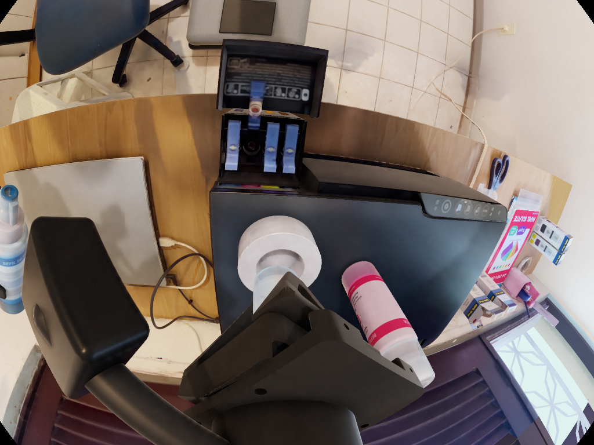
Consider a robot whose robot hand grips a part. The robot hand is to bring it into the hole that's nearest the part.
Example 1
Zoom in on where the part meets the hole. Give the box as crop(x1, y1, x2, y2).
crop(210, 220, 310, 320)
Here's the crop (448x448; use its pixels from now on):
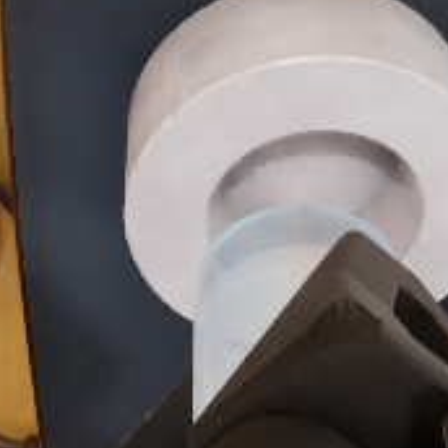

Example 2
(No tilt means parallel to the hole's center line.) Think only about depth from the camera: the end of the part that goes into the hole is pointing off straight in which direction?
Away from the camera

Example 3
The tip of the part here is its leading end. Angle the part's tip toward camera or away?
toward

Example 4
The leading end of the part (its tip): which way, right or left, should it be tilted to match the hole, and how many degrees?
Left, 3°

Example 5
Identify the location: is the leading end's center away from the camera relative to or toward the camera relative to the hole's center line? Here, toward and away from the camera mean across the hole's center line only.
away

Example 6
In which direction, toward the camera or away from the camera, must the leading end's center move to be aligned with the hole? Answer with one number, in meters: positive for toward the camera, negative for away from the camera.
0.0033

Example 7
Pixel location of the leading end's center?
[300, 294]

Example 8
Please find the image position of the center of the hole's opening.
[316, 219]

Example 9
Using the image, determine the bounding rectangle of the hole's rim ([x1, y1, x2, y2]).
[206, 130, 424, 298]

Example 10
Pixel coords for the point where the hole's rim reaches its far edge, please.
[328, 297]

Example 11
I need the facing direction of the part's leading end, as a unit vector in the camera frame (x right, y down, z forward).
[-0.11, -0.34, 0.94]

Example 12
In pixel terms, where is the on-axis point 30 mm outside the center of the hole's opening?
[338, 343]

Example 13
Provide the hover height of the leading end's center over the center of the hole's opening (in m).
0.0146 m

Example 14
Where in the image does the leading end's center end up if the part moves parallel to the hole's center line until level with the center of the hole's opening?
[291, 237]

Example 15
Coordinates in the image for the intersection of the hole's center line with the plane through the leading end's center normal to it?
[326, 275]
